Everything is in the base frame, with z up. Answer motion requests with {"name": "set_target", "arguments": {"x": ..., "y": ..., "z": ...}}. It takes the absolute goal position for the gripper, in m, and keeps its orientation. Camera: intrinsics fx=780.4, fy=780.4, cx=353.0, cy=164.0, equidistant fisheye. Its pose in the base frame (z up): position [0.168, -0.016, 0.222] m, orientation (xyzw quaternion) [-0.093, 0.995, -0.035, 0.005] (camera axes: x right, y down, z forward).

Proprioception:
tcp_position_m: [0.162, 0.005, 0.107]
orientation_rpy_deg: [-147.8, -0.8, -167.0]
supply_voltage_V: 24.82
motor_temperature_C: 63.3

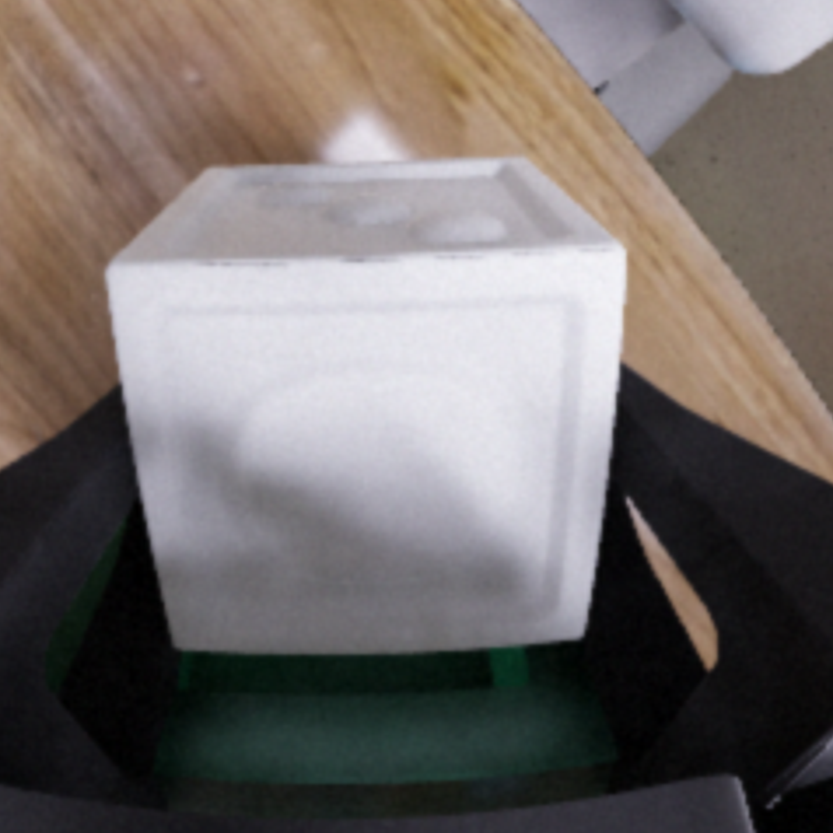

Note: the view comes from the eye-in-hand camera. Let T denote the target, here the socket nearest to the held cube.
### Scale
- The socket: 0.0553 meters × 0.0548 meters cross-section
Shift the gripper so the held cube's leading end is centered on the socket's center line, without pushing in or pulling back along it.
{"name": "set_target", "arguments": {"x": 0.169, "y": 0.007, "z": 0.107}}
